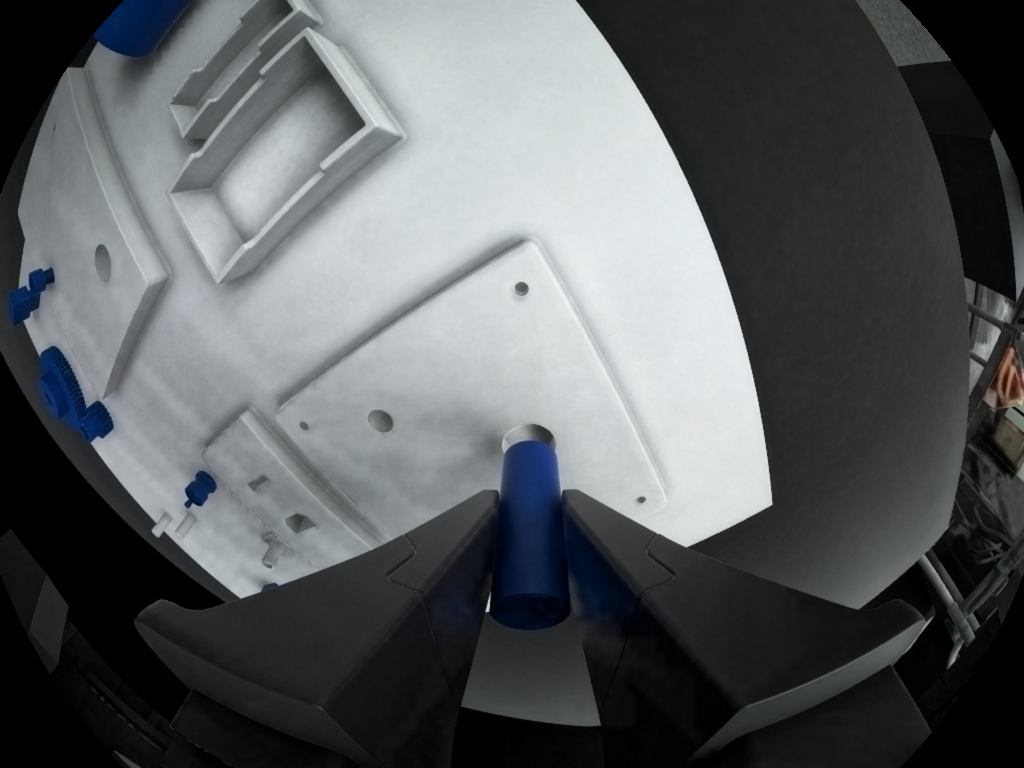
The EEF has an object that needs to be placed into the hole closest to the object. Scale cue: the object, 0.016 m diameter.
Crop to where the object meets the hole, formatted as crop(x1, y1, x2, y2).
crop(300, 310, 670, 680)
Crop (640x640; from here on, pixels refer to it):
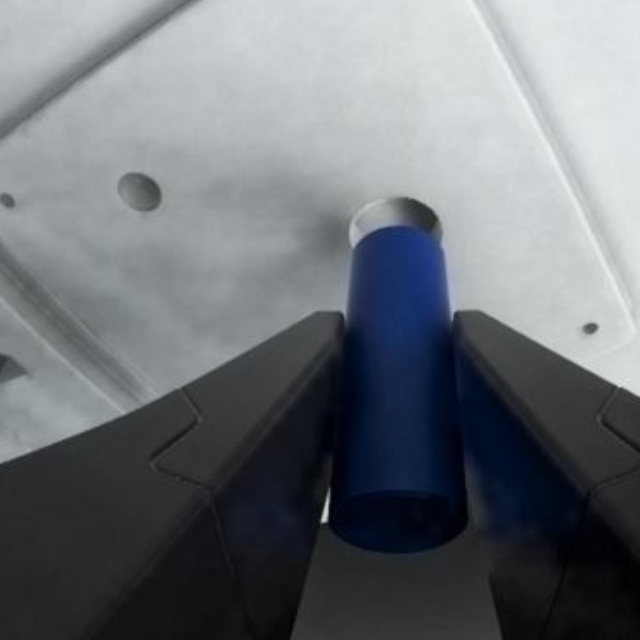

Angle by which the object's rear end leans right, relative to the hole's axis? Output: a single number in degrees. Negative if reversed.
0

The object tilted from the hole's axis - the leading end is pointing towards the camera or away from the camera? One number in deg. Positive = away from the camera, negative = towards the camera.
1

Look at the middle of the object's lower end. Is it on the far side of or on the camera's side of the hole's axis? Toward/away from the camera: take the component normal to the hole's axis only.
Camera's side

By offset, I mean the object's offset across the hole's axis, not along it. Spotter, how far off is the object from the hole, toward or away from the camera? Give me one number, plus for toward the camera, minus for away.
+4.3 mm
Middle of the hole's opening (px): [395, 235]
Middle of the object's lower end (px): [398, 262]
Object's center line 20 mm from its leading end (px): [398, 348]
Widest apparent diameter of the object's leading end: 95 px
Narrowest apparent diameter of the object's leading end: 73 px
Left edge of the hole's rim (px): [349, 236]
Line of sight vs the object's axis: 39°
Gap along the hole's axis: 13.0 mm
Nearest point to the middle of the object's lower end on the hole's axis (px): [396, 281]
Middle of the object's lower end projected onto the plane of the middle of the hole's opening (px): [397, 216]
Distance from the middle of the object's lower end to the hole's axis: 4.3 mm
